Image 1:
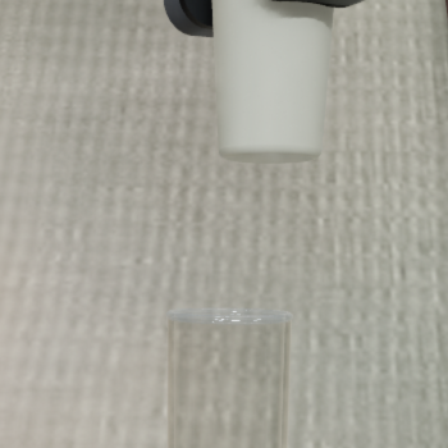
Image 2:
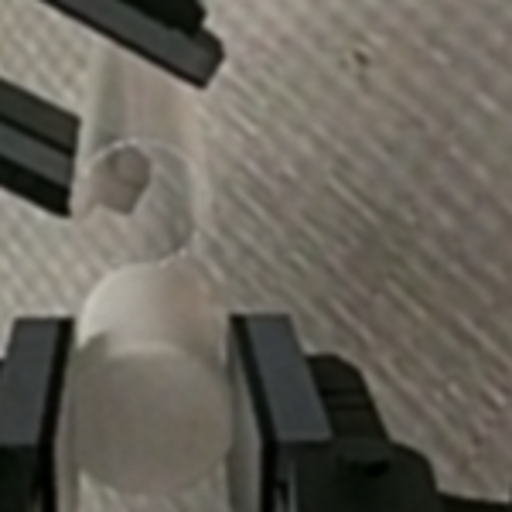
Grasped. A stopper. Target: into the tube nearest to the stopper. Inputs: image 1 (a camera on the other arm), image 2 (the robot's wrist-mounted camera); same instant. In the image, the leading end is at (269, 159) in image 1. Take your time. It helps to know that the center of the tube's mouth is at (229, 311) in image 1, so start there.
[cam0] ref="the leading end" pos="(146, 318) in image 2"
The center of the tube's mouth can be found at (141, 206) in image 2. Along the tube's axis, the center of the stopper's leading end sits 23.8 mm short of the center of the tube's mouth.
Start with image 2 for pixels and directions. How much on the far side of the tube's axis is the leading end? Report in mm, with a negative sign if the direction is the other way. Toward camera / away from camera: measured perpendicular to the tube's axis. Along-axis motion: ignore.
7.2
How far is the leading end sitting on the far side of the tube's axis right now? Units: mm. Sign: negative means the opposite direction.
7.2
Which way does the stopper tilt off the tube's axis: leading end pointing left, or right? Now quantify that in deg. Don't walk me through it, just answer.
Left, 0.4 degrees
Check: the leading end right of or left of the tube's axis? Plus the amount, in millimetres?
Right, 0.5 mm
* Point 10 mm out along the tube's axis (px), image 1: (230, 247)
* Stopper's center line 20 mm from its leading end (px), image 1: (272, 21)
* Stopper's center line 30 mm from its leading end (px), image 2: (149, 425)
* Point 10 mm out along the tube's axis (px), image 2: (141, 230)
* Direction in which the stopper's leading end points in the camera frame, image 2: [0.01, -0.39, 0.92]
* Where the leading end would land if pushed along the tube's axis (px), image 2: (145, 253)
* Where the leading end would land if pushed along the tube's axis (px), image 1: (265, 310)
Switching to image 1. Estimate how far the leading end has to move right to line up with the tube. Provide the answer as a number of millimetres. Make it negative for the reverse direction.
-5.9
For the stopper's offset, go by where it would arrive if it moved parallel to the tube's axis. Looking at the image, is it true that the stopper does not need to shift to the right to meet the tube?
Yes
